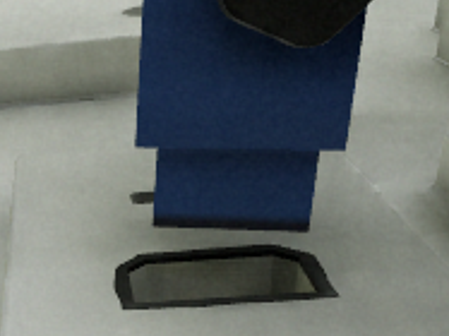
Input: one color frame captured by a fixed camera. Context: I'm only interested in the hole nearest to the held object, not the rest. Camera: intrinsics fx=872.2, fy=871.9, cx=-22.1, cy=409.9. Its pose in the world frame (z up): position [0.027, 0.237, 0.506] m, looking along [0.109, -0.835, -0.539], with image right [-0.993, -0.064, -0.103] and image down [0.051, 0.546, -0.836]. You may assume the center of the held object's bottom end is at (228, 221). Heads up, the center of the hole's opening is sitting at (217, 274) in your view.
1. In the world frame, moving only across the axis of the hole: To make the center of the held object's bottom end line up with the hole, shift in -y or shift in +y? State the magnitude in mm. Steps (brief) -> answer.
Move right ≈ -0.9 mm, along [-0.98, 0.18, 0.00]
Move away from the camera ≈ -3.5 mm, along [-0.18, -0.98, 0.00]
y: -0.9 × 0.18 + -3.5 × -0.98 = 3.3 mm
=> +y, 3.3 mm

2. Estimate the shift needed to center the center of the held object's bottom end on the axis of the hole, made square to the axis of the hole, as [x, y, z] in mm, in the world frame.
[1.6, 3.3, 0.0]

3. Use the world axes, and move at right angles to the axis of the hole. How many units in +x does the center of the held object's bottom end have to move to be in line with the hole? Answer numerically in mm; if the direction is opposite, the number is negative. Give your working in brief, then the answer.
Move right ≈ -0.9 mm, along [-0.98, 0.18, 0.00]
Move away from the camera ≈ -3.5 mm, along [-0.18, -0.98, 0.00]
x: -0.9 × -0.98 + -3.5 × -0.18 = 1.5 mm
=> 1.5

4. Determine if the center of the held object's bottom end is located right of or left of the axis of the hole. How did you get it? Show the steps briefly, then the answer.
Lower end at (228, 221), hole at (217, 274)
Gap along the axis ≈ 5.0 mm
Pushed straight in, it lands at (226, 262)
Its miss has a component of 8.4 px right
Scale that way ≈ 8.99 px/mm
Offset = 8.4 / 8.99 = 0.9 mm
=> right

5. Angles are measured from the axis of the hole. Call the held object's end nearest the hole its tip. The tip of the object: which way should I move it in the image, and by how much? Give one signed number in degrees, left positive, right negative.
-3°

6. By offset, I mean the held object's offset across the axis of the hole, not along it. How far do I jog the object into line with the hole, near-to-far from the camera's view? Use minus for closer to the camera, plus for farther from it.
-3.5 mm

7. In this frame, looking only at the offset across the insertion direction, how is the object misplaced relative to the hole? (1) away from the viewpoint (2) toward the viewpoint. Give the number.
1

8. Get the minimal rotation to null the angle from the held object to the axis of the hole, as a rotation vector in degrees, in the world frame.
[-8, 4, 0]

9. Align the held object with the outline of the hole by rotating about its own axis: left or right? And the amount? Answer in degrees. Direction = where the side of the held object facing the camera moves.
right, 10°

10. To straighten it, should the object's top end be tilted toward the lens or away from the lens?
Toward the lens, 9 degrees.

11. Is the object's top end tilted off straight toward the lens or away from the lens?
Away from the lens, 9 degrees.

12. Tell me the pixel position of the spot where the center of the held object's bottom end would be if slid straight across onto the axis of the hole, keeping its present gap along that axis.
(219, 233)

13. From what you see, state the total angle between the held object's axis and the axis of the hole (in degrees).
9°
